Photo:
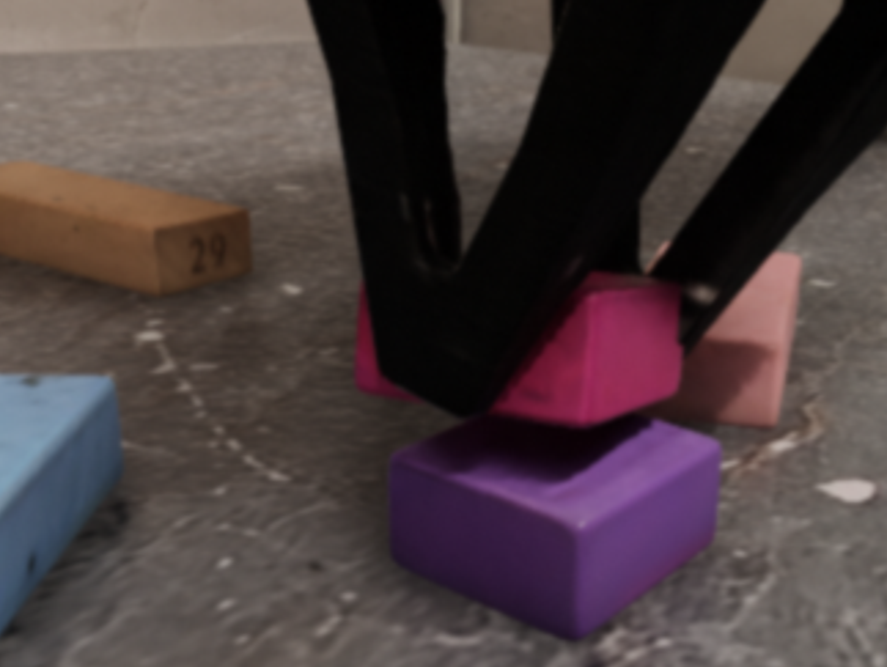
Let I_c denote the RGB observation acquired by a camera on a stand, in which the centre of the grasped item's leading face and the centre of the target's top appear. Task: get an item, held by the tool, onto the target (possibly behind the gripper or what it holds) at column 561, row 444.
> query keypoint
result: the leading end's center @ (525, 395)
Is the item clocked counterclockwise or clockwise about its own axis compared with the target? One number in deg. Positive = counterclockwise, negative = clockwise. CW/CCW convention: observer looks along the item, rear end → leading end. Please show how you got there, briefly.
Across its leading end, its midline runs from (420, 379) to (638, 412)
Matched to the target, that would run from (435, 376) to (625, 415)
So it's rolled about 12° counterclockwise
Final answer: 12

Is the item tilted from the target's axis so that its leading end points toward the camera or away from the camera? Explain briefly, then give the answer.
Leading end at (525, 395)
10 mm back along its center line: (531, 315)
If it were straight, that would be at (527, 318)
The difference has a component of 5.3 px away from the camera
At about 2.54 px/mm, that's 5.3 / 2.54 = 2.1 mm
Its rear end leans asin(2.1 / 10) = 12° that way, so its leading end points toward the camera
Final answer: Toward

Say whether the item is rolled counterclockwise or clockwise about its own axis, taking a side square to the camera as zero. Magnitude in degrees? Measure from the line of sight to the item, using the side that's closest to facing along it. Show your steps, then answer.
Across its leading end, its midline runs from (420, 379) to (638, 412)
Square to the camera, that would run from (401, 387) to (646, 402)
So it's rolled about 27° clockwise
Final answer: Clockwise, 27°

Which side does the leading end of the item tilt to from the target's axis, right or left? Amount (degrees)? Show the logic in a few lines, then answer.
Leading end at (525, 395)
10 mm back along its center line: (531, 315)
If it were straight, that would be at (527, 318)
The difference has a component of 3.9 px right
At about 8.22 px/mm, that's 3.9 / 8.22 = 0.5 mm
Its rear end leans asin(0.5 / 10) = 3° that way, so its leading end points left
Final answer: Left, 3°

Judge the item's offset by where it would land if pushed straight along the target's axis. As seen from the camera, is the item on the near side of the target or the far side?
far

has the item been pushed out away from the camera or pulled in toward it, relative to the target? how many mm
pushed out away from the camera, 4.1 mm

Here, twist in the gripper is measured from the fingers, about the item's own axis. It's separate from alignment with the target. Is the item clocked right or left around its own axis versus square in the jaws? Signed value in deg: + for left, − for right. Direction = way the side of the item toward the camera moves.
-11
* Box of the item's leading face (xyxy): [349, 366, 680, 431]
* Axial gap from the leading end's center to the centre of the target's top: 4.8 mm
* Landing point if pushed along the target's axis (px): (524, 430)
